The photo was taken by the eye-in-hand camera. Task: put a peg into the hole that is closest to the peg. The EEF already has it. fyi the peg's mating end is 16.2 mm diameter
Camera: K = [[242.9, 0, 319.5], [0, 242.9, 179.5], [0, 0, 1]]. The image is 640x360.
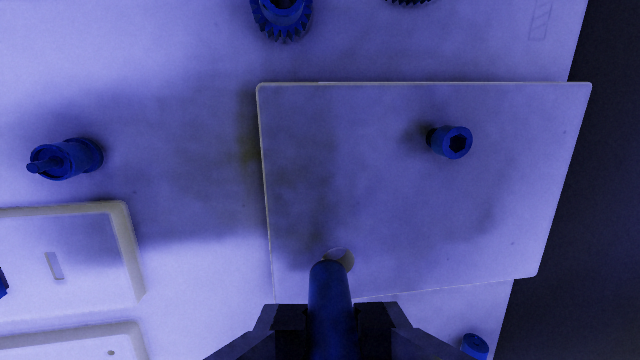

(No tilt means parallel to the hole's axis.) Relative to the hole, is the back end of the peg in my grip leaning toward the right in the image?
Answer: No
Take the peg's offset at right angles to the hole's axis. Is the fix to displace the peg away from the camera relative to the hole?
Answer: Yes
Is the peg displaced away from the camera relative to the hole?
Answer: No
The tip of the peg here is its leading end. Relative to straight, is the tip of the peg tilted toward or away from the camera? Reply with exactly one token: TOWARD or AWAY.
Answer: AWAY
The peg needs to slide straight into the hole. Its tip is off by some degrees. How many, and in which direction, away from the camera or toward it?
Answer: 3 degrees, away from the camera.
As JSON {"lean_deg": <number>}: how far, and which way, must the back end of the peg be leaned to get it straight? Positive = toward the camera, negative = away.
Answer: {"lean_deg": -3}
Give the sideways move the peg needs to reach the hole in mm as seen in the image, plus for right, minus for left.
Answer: +5.9 mm
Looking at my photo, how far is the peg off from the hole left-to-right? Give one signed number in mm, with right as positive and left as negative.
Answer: -5.9 mm
